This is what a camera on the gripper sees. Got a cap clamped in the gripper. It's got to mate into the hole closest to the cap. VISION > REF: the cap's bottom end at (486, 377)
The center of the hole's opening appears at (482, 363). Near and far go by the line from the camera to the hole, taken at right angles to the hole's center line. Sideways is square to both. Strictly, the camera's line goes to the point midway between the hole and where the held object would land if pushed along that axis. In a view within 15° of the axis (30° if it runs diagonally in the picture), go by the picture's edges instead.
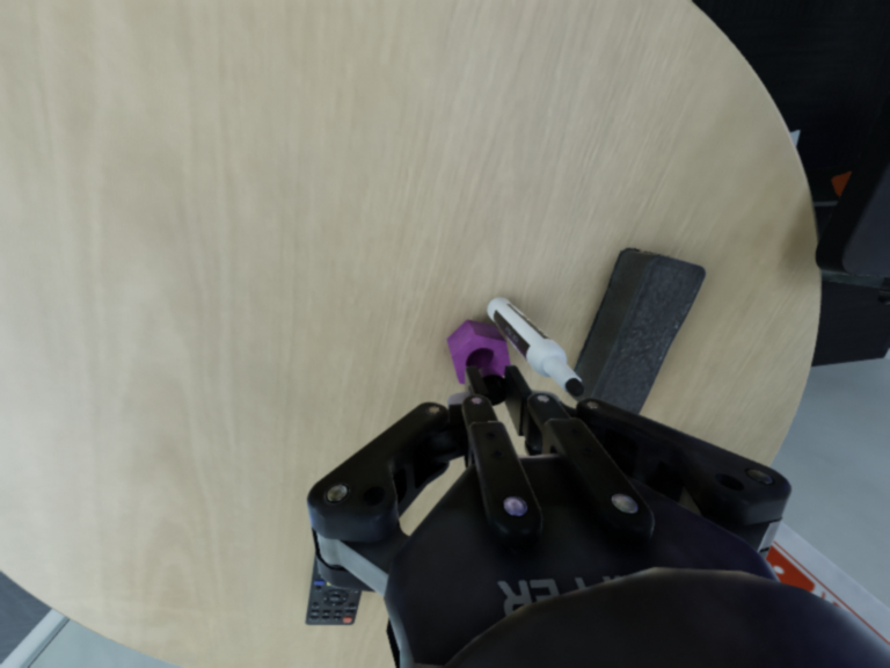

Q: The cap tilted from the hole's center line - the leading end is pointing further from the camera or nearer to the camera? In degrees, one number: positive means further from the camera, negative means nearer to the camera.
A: 13

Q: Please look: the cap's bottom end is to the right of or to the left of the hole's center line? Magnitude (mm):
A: Left, 1.6 mm

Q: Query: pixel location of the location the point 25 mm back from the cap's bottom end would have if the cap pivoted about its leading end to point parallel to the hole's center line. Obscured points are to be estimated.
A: (497, 400)

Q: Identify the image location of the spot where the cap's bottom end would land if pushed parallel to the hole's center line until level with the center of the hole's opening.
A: (480, 364)

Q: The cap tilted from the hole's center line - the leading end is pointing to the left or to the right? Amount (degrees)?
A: 0 degrees

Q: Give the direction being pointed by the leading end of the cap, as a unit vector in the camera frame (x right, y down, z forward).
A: [-0.01, -0.17, 0.99]

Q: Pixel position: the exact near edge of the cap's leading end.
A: (481, 367)

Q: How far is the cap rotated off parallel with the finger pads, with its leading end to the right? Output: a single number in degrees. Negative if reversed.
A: 1

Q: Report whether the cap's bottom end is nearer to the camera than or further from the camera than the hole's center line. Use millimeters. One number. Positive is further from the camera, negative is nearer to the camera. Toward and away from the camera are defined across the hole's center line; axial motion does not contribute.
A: 0.3

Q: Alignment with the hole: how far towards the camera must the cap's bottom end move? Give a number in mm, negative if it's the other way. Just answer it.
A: 0.3
